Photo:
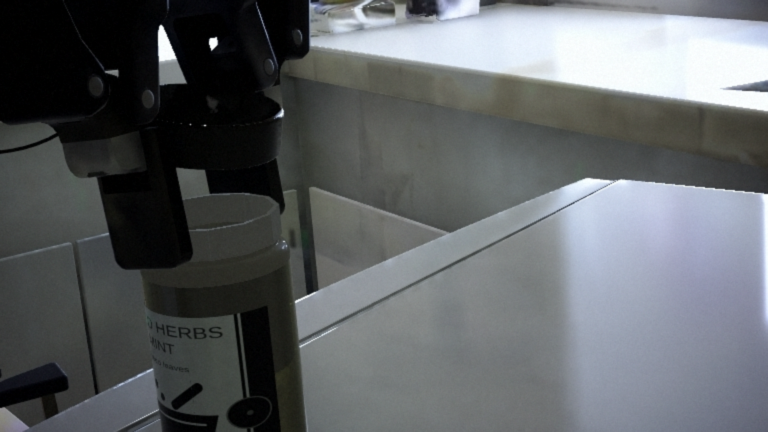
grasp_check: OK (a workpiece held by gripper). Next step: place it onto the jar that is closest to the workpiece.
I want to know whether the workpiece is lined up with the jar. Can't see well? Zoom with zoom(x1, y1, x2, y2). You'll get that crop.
zoom(90, 60, 330, 300)
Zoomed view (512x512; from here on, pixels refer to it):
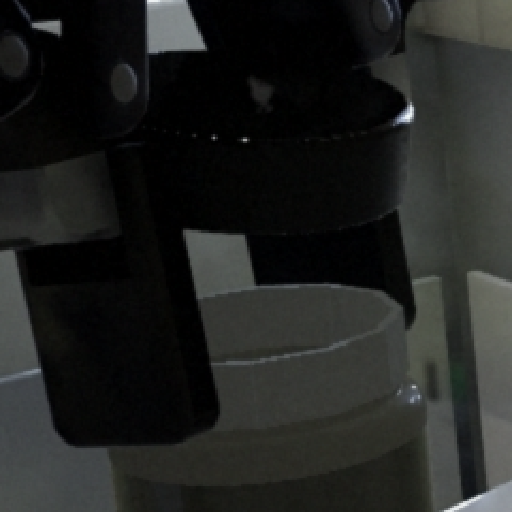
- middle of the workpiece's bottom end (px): (235, 180)
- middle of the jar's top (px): (255, 322)
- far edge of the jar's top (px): (251, 286)
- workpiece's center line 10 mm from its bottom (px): (238, 106)
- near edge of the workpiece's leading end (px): (238, 235)
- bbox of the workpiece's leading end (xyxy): [59, 132, 407, 235]
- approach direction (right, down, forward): [0.07, 0.96, 0.28]
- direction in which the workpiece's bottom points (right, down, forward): [-0.10, 0.94, 0.34]
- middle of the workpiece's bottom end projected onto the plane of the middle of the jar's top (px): (252, 322)
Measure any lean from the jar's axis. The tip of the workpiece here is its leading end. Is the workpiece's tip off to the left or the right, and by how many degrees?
The left, 9°
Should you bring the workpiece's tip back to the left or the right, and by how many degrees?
The right, 9°
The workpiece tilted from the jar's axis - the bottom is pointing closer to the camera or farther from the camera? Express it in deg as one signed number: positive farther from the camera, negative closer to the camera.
6
